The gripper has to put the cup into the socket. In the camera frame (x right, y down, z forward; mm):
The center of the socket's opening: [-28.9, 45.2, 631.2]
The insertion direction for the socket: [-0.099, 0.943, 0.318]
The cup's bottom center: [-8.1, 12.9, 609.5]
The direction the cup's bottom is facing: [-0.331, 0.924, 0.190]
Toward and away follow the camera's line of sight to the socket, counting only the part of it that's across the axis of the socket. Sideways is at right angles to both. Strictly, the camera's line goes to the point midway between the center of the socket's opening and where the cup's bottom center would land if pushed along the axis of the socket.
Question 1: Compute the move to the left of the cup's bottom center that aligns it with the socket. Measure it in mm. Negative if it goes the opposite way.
17.0

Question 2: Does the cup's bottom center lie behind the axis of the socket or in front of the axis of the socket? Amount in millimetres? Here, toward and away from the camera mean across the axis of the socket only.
In front, 10.1 mm

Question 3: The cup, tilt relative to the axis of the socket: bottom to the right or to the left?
Left

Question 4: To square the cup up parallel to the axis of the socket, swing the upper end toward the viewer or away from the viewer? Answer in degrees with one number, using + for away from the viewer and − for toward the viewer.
-7
